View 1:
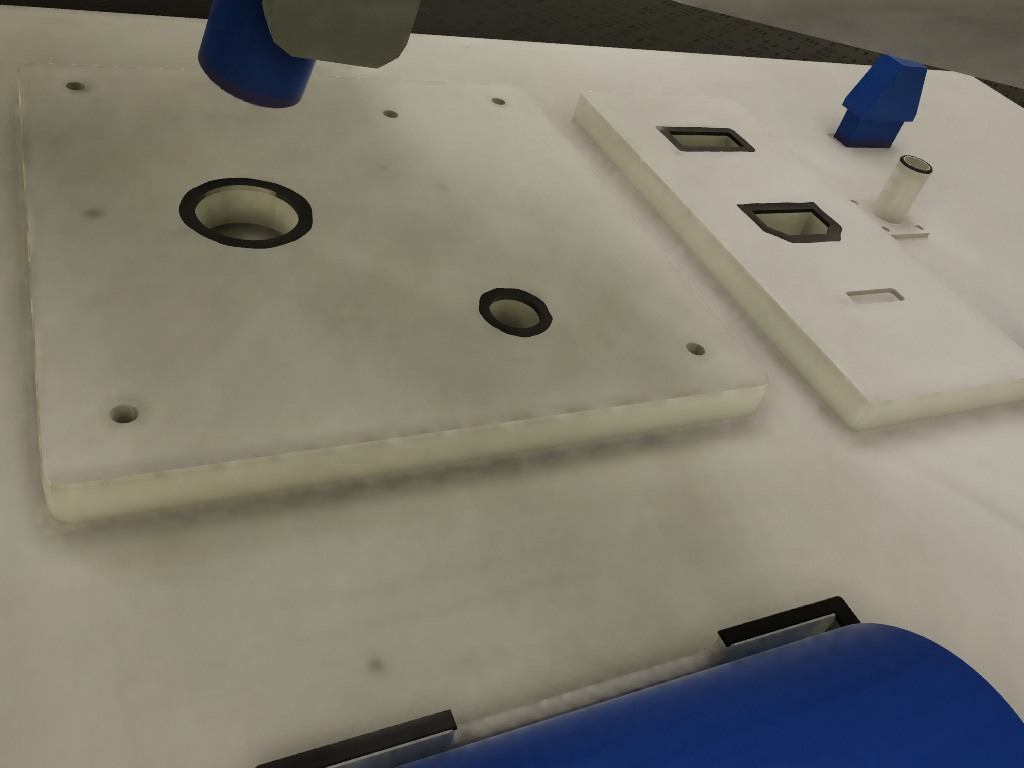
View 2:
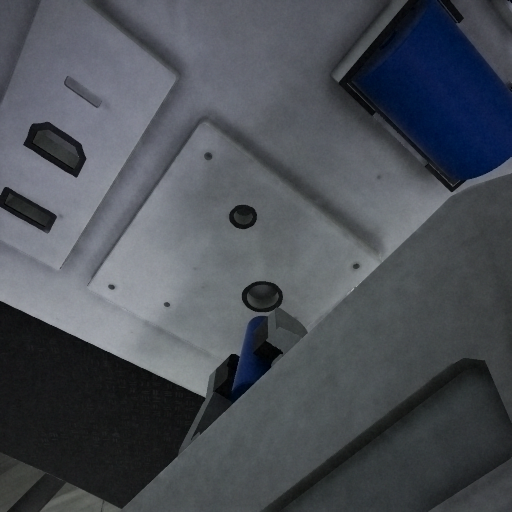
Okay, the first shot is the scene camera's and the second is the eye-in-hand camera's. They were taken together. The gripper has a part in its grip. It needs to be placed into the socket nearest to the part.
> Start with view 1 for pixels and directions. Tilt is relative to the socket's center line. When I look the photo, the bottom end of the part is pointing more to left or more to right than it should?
left
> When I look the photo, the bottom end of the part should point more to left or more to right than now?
right
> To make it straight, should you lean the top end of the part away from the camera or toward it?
away
